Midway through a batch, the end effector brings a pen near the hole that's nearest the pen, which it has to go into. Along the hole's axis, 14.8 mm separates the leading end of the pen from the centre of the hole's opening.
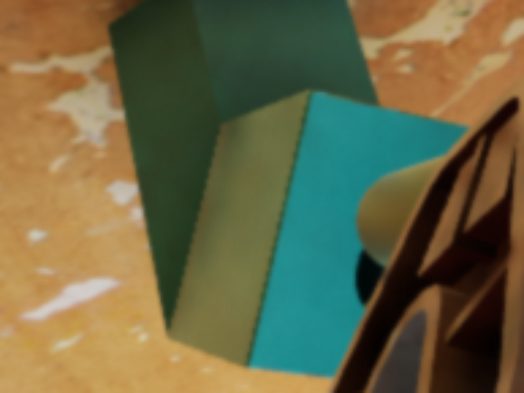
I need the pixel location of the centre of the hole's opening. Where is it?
(407, 274)

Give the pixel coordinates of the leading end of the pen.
(399, 220)

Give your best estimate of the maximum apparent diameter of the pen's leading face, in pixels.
98 px

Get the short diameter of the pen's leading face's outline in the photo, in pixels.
91 px

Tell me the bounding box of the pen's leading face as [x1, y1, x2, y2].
[352, 172, 443, 269]

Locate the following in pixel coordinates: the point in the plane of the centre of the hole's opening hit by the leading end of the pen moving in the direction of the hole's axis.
(354, 223)

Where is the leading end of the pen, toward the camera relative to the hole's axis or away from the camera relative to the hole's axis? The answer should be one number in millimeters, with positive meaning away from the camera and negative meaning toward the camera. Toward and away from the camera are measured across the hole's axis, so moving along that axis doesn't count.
-6.3

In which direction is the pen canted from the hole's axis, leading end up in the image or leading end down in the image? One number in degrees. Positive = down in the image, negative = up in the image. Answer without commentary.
2.6

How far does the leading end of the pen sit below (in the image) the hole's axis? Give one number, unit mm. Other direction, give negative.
-5.4

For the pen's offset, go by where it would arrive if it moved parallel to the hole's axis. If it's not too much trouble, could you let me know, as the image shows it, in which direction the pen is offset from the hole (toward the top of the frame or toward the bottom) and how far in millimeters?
Toward the top of the frame, 5.4 mm

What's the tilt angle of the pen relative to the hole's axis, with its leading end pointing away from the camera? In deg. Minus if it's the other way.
-0.8
